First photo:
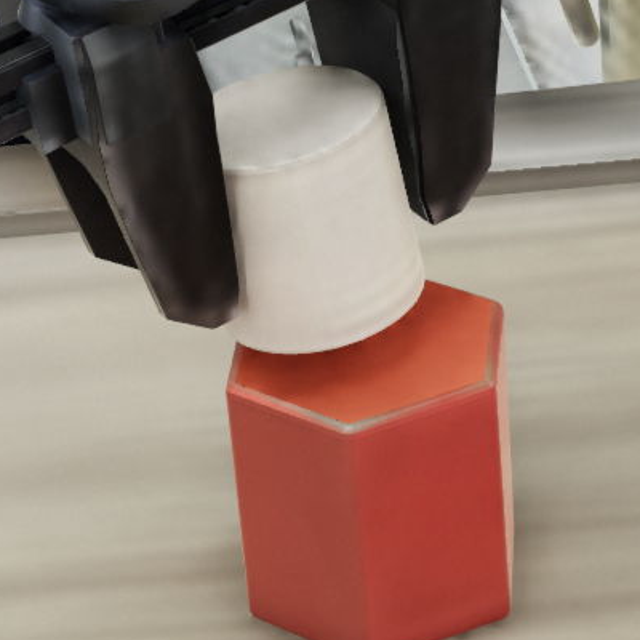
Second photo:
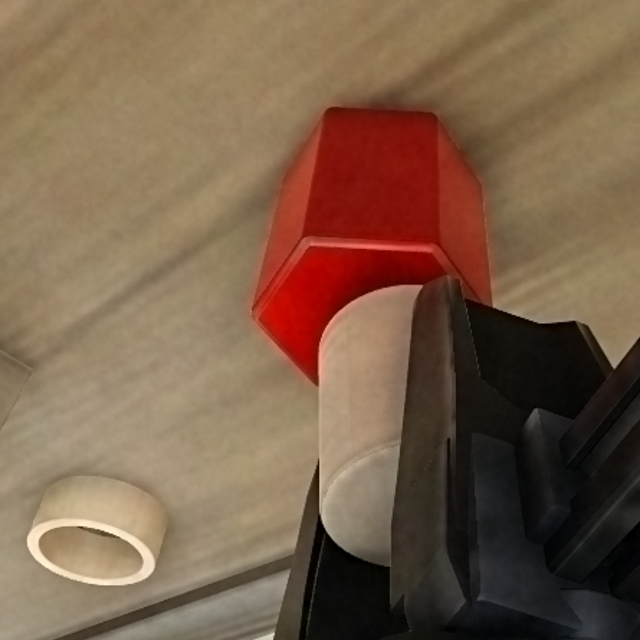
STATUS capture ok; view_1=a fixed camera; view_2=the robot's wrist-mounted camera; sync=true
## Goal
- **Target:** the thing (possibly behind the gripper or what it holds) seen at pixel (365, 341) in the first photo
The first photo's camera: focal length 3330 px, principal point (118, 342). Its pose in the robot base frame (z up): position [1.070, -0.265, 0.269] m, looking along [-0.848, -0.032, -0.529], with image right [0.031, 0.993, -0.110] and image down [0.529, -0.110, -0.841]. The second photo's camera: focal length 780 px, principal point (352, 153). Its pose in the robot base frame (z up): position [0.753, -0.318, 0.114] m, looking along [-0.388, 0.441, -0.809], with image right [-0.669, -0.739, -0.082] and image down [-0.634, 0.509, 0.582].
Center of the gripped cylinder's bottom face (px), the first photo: (323, 299)
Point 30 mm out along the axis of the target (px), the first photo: (350, 152)
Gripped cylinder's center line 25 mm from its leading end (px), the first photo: (284, 143)
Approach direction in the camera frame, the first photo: [0.11, 0.84, 0.53]
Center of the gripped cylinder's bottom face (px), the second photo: (405, 347)
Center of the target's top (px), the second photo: (371, 324)
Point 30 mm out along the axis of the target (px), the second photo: (357, 486)
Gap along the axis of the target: 5.4 mm
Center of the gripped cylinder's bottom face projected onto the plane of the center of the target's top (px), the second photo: (406, 323)
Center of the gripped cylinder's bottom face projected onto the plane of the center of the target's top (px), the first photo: (326, 333)

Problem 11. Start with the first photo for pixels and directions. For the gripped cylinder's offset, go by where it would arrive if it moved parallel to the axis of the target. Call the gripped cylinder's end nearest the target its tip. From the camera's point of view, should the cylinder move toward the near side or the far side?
Toward the near side.

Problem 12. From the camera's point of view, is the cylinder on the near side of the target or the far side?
The far side.

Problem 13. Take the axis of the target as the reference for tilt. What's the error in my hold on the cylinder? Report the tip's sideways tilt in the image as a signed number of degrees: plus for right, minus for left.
8°

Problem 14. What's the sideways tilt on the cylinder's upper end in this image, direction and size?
Left, 8°

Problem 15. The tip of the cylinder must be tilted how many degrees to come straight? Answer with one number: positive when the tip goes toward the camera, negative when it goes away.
-2°

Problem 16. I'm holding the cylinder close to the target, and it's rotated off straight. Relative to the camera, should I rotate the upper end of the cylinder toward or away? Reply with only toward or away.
toward

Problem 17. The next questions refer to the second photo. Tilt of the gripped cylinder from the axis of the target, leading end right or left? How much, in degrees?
Left, 7 degrees

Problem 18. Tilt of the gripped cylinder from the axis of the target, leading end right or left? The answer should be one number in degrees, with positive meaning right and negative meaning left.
-7
